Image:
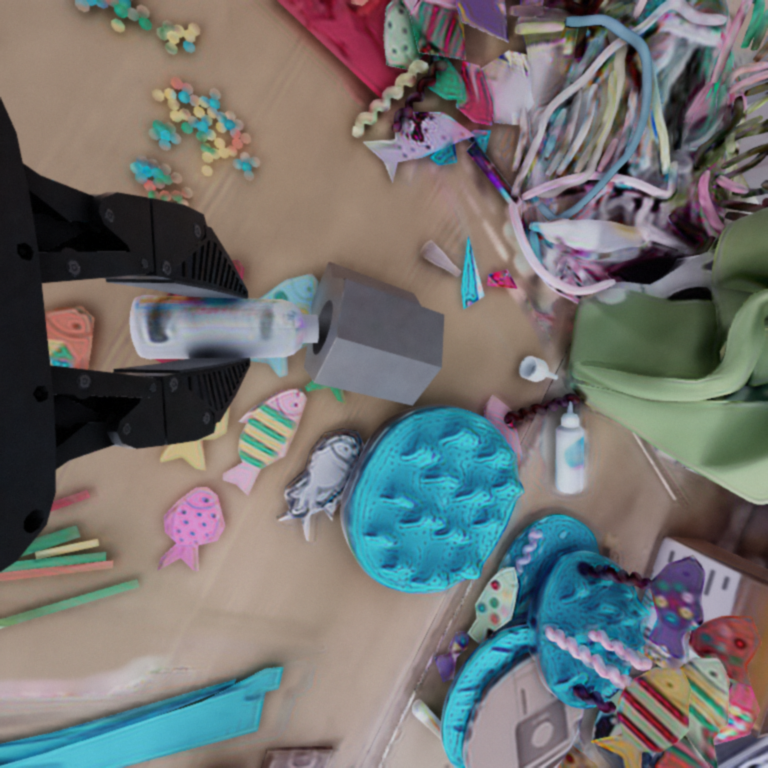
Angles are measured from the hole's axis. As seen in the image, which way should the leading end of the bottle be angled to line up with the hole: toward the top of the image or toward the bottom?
bottom
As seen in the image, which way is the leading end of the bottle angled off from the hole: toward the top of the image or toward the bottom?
top
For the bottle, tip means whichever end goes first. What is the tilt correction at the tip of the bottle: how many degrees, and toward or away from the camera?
5° away from the camera
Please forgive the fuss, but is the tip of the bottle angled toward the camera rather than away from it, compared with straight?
Yes
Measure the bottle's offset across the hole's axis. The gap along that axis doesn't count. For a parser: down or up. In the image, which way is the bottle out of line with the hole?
down
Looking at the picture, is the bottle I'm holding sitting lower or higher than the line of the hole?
lower
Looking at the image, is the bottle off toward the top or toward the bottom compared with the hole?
It's off toward the bottom of the image.
